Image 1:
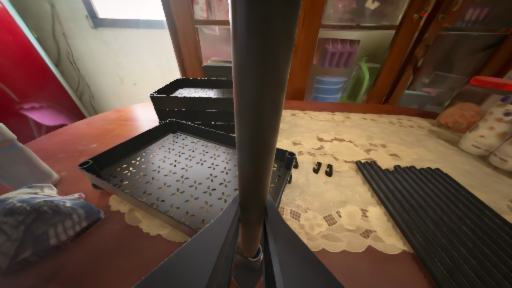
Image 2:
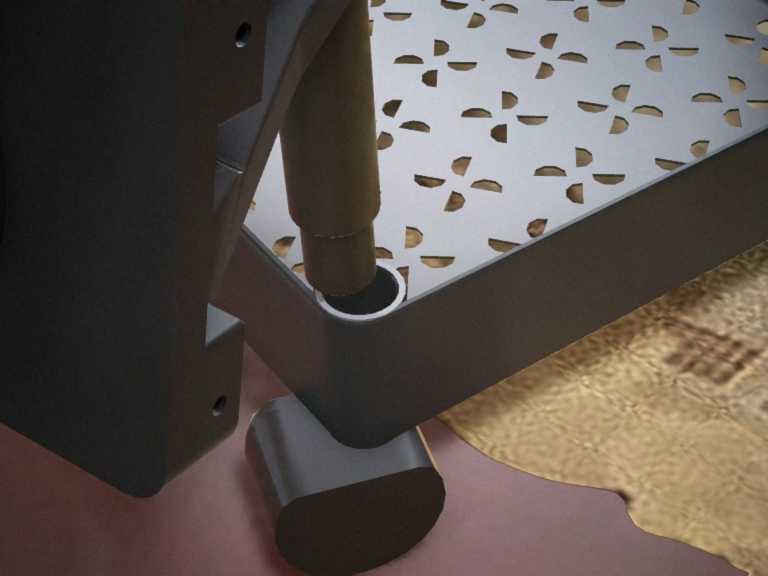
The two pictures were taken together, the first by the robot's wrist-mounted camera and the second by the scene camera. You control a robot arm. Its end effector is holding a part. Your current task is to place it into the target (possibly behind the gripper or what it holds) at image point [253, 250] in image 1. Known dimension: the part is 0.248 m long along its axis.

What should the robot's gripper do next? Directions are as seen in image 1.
Swing the part's upper end 5 deg away from the viewer, pivoting on its bottom. Shift the part 4 mm to the right and 1 mm away from the viewer. Then push it straight in.
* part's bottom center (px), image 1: (249, 249)
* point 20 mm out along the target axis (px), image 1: (254, 241)
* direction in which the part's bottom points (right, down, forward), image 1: [-0.05, 0.76, 0.65]
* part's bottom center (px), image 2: (340, 271)
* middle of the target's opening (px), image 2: (360, 288)
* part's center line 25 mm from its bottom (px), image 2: (331, 173)
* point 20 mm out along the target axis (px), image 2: (357, 206)
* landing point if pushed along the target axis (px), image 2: (341, 284)
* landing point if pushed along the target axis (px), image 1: (249, 251)
